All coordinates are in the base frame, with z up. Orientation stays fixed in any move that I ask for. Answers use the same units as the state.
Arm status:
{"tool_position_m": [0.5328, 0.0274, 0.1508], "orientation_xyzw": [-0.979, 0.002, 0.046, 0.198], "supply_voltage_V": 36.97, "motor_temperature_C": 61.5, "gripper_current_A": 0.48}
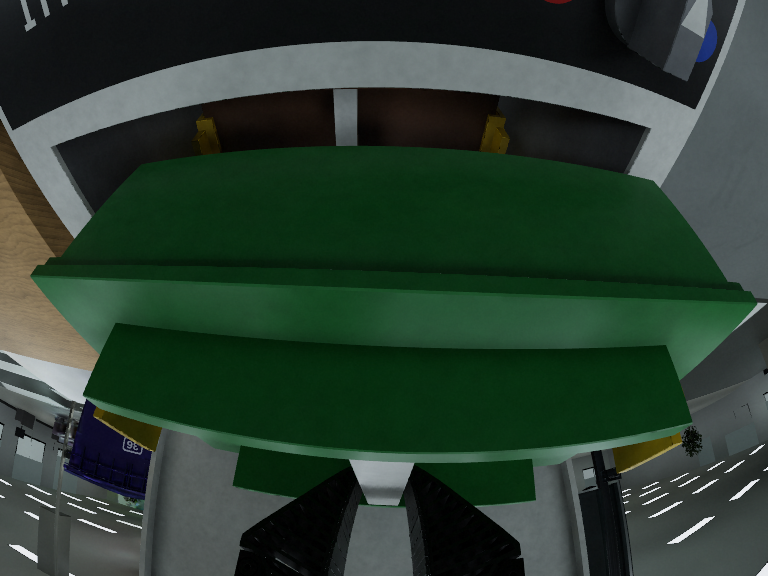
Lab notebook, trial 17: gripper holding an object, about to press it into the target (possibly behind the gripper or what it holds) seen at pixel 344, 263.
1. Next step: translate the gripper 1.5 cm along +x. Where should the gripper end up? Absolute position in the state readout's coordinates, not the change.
[0.5478, 0.0274, 0.1508]

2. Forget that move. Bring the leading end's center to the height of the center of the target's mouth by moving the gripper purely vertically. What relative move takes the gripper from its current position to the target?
[0.0000, 0.0000, -0.0214]
